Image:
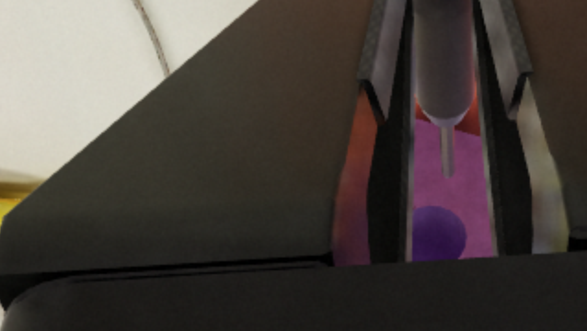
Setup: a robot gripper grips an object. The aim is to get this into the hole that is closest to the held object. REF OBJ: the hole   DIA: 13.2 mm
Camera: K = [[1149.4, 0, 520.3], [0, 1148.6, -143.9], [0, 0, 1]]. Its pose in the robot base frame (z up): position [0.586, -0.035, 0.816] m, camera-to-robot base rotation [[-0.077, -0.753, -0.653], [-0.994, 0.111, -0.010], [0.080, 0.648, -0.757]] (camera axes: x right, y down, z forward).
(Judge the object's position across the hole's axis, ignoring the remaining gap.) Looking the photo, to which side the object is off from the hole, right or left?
Right
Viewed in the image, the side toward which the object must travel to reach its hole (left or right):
Left
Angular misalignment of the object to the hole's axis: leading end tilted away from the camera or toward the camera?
Away
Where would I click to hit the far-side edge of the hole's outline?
(428, 205)
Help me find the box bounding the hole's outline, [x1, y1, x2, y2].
[392, 205, 466, 272]
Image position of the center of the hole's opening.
(429, 238)
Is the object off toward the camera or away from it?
away
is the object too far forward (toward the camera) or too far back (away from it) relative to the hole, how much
too far back, 2.7 mm
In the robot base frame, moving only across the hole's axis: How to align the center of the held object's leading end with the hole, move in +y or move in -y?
+y
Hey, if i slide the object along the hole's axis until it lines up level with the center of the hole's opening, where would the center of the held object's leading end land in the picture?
(450, 223)
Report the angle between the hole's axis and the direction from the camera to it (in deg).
31 deg
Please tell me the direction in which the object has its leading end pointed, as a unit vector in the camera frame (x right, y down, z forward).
[-0.03, 0.66, 0.75]
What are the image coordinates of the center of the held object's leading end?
(448, 178)
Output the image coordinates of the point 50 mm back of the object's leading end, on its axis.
(442, 15)
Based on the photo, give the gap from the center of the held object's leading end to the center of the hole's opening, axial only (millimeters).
14.1 mm
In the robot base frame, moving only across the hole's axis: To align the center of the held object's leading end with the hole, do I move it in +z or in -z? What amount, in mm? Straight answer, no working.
+z, 2.8 mm
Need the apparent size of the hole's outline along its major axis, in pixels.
74 px
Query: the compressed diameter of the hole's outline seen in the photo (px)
65 px
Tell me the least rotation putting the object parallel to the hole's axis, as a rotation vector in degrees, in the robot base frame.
[1, 8, 0]
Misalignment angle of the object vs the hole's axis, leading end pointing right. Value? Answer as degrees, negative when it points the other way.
0
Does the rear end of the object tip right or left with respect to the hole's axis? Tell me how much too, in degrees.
0 deg
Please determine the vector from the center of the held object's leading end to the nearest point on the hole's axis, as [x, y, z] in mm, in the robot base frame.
[0.4, 3.7, 2.8]
